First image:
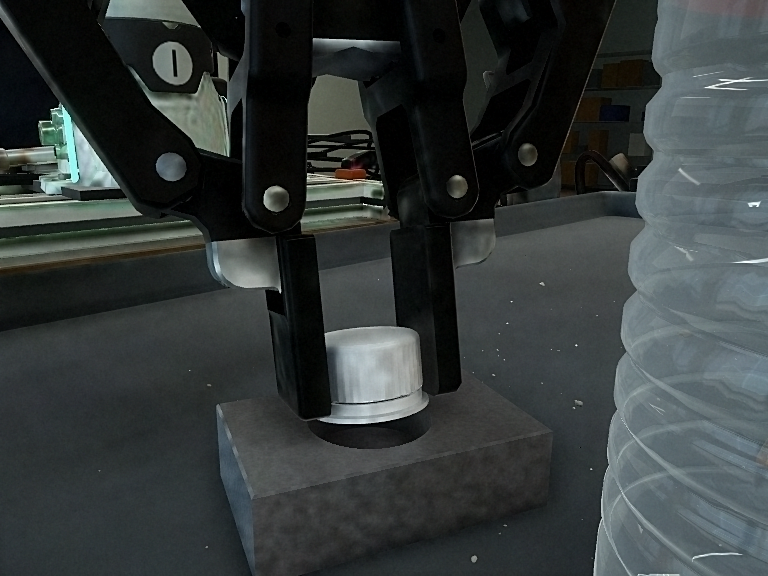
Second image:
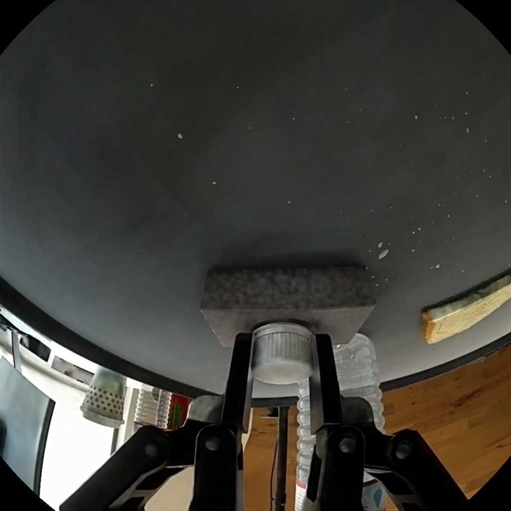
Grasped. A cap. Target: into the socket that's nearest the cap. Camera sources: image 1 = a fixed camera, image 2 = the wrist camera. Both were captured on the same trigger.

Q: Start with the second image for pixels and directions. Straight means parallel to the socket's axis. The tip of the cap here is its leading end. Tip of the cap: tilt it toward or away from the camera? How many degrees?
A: Toward, 11°
